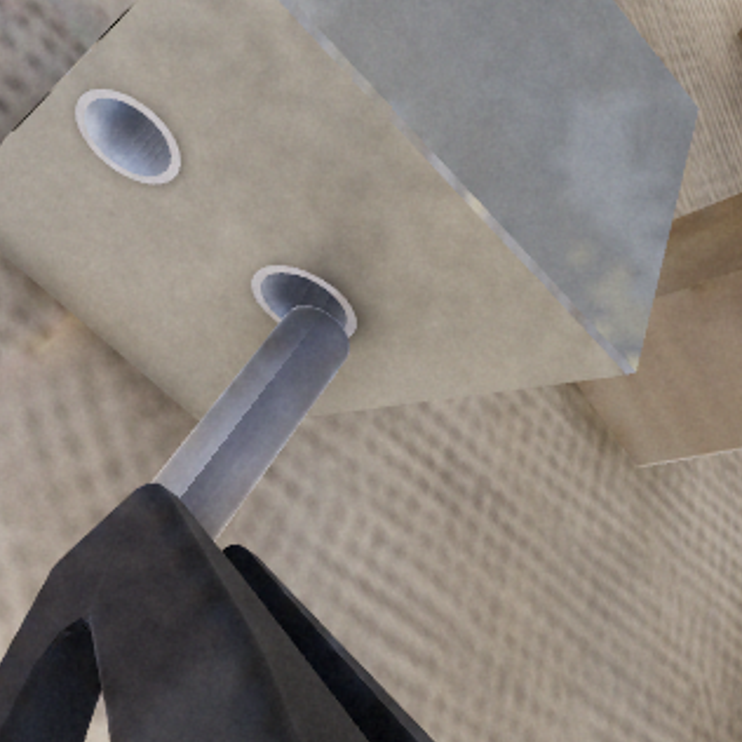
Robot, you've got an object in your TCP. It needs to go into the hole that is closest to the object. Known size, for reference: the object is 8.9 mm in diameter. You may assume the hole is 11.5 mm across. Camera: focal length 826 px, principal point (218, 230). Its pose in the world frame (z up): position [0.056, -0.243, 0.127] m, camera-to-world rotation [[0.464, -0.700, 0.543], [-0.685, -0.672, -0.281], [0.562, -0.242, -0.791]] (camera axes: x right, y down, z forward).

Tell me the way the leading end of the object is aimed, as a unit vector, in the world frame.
[0.99, -0.12, 0.10]
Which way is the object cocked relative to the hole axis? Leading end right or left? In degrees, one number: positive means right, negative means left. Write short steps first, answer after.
Leading end at (324, 325)
20 mm back along its center line: (228, 451)
If it were straight, that would be at (251, 465)
The difference has a component of 27.3 px left
At about 9.22 px/mm, that's 27.3 / 9.22 = 3.0 mm
Its tail end leans asin(3.0 / 20) = 9° that way, so its leading end points right
Answer: +9
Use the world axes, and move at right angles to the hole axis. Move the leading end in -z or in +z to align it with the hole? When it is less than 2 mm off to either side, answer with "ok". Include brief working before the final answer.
Move right ≈ -3.5 mm, along [0.00, -0.87, 0.50]
Move away from the camera ≈ -0.4 mm, along [0.00, -0.50, -0.87]
z: -3.5 × 0.5 + -0.4 × -0.87 = -1.4 mm
Answer: ok
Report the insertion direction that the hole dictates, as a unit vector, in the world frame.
[1.00, 0.00, 0.00]
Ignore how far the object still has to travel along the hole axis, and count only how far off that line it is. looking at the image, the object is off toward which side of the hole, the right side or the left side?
the right side
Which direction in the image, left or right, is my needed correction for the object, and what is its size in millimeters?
Left, 3.5 mm
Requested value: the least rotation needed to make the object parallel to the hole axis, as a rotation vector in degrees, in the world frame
[0, 5, 7]
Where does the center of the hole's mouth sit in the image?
(302, 304)
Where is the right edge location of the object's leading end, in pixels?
(353, 347)
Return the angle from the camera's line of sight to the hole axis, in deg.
58
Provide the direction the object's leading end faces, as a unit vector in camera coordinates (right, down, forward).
[0.59, -0.64, 0.49]
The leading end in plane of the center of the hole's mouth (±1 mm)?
yes
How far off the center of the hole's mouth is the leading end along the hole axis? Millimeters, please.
1.0 mm
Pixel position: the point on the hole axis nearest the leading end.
(299, 310)
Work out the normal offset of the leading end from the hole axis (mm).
3.5
